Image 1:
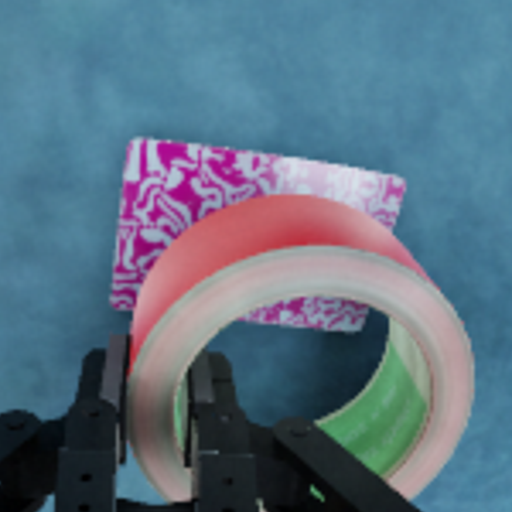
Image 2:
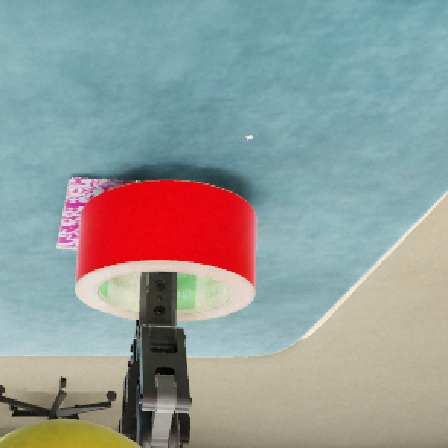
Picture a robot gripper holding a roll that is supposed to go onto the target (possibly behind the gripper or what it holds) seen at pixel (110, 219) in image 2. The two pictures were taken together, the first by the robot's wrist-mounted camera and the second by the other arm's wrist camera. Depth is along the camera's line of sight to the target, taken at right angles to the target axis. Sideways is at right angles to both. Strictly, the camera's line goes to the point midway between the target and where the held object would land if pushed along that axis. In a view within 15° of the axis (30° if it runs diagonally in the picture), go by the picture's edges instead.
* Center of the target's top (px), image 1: x=257, y=242
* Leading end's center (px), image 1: x=283, y=339
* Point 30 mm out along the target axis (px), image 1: x=275, y=287
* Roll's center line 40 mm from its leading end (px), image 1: x=303, y=406
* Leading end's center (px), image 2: x=166, y=221
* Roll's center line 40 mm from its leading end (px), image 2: x=163, y=287
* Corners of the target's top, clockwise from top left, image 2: x=69, y=177, x=175, y=183, x=144, y=253, x=57, y=249
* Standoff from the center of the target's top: 7.0 mm
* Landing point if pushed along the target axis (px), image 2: x=166, y=210
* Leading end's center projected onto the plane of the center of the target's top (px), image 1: x=279, y=328
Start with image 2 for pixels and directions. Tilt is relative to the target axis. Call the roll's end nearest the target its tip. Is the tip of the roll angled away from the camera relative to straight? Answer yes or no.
no
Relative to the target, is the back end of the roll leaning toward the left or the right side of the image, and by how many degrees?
Toward the left side, 4 degrees
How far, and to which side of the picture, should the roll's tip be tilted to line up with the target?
4° to the left
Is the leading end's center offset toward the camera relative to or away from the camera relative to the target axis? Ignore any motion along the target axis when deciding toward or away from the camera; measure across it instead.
Toward
